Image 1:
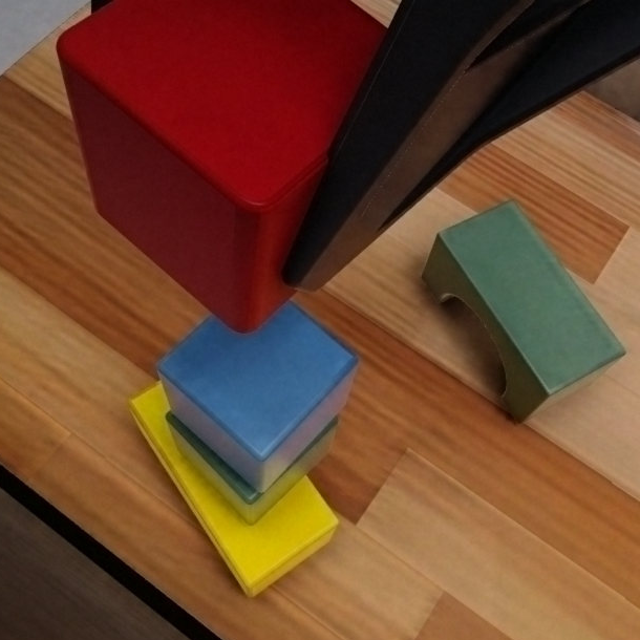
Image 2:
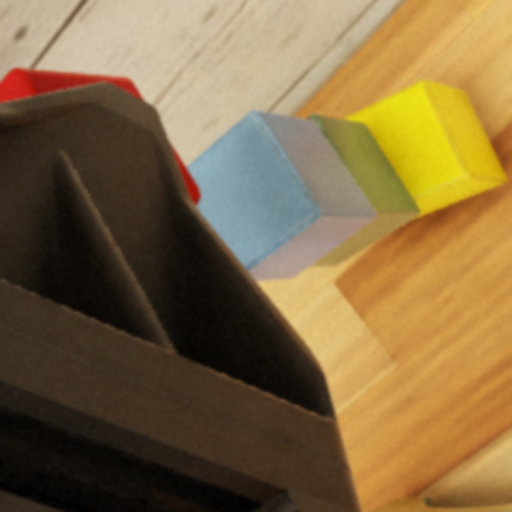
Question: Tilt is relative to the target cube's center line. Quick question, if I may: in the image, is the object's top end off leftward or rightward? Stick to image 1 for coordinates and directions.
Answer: It is off 4° rightward.

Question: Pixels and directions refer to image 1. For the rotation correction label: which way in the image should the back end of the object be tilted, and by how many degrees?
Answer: Left, 4°

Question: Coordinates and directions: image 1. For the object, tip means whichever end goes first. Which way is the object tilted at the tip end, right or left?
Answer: Left

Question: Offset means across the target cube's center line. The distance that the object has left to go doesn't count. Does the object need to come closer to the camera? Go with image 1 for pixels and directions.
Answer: Yes.

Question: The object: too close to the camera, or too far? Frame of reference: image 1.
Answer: Too far

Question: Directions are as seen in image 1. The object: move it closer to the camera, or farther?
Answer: Closer

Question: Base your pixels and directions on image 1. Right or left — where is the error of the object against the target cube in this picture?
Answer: Left

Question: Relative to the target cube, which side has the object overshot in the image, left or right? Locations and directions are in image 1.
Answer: Left

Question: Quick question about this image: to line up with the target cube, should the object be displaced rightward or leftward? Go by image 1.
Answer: It should be displaced rightward.
